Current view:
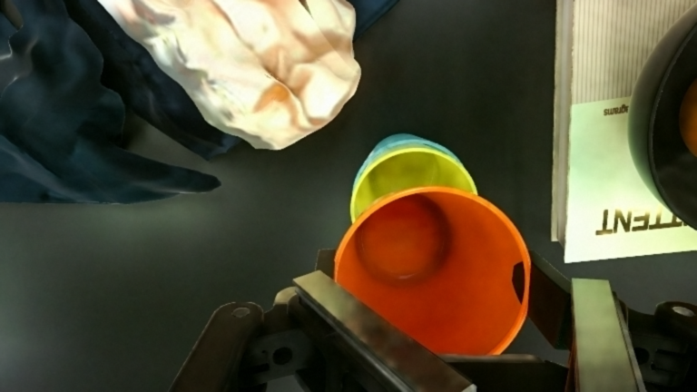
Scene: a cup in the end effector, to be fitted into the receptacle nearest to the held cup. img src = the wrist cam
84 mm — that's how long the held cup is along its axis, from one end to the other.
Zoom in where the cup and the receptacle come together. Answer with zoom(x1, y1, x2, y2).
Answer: zoom(200, 2, 590, 392)
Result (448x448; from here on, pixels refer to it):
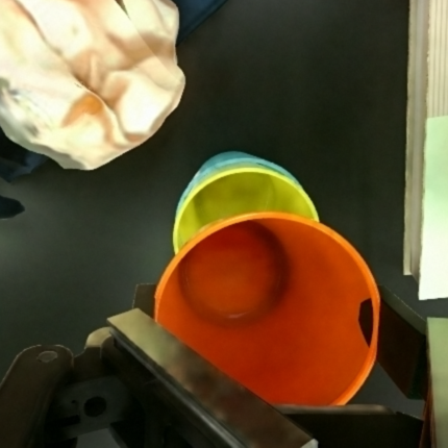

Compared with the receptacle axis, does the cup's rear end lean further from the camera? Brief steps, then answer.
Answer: If it were straight, the cup would be seen about 26° from end-on
It's seen about 15° from end-on
Its rear end leans 26 - 15 = 11° nearer to the camera, so its leading end points further from the camera
So: no

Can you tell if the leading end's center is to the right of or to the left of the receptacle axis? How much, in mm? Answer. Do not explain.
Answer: 10.8 mm left

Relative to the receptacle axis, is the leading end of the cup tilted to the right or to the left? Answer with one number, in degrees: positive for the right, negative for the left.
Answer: -6

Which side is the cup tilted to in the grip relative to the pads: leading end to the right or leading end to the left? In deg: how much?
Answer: 1° right

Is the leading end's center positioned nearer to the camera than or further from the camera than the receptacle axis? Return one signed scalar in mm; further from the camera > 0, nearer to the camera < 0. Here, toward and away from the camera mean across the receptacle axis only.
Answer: 11.1

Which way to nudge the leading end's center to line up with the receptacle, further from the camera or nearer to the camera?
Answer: nearer
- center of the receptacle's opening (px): (246, 239)
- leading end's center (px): (232, 271)
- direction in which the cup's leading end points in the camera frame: [0.00, -0.12, 0.99]
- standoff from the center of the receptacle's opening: 10.6 mm
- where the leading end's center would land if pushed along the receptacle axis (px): (230, 262)
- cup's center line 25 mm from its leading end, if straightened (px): (236, 294)
